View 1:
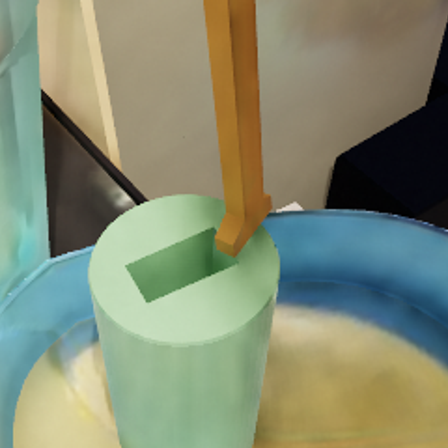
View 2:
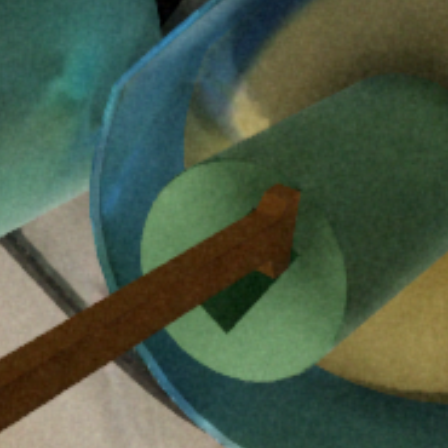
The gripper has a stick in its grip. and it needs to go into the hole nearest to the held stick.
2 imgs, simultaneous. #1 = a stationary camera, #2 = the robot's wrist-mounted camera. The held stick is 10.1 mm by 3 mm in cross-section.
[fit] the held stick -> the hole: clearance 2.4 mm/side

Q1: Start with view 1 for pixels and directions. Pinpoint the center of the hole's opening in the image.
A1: [181, 264]
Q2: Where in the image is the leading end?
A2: [244, 229]
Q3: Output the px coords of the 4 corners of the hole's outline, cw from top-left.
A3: [123, 266], [213, 226], [240, 262], [146, 303]
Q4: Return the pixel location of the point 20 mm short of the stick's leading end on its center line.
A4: [236, 133]
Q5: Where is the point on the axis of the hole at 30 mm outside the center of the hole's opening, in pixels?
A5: [178, 114]
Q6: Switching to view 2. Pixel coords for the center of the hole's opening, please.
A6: [240, 271]
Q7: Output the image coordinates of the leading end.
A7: [283, 226]
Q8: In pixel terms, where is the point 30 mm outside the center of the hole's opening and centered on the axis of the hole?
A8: [120, 350]
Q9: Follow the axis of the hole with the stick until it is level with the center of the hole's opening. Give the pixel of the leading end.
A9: [292, 220]
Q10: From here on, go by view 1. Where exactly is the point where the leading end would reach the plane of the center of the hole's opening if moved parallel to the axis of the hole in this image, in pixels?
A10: [243, 240]
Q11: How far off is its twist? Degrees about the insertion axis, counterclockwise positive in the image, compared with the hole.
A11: +29.0
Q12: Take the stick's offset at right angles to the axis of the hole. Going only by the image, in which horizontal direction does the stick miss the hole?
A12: Rightward
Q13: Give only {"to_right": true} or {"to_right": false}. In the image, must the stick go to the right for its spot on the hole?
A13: {"to_right": false}
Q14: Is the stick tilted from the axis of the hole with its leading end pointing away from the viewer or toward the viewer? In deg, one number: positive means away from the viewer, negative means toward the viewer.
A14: +1.1
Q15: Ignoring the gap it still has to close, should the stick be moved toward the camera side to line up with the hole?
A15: Yes
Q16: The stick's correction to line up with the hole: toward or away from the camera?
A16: Toward
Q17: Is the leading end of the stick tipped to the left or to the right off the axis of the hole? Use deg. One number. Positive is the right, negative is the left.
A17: +5.6
